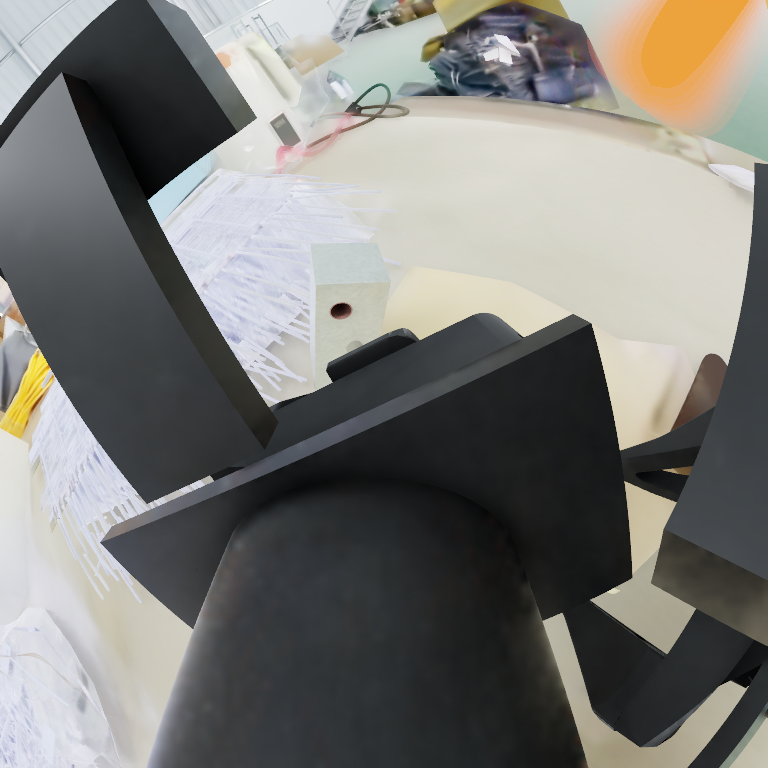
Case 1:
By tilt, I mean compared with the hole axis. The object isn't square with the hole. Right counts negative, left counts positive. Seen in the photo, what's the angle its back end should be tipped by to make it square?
13°
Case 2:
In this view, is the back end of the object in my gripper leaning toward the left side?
No
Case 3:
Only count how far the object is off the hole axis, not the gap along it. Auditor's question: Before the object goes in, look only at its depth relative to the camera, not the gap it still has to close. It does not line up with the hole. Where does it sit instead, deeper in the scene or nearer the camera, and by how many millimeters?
Nearer the camera, 3.1 mm
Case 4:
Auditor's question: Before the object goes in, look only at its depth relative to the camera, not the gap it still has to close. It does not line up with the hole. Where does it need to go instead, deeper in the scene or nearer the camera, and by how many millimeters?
Deeper in the scene, 3.1 mm
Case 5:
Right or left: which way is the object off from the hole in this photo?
It's off to the right.
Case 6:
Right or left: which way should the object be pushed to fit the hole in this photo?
It should be pushed to the left.
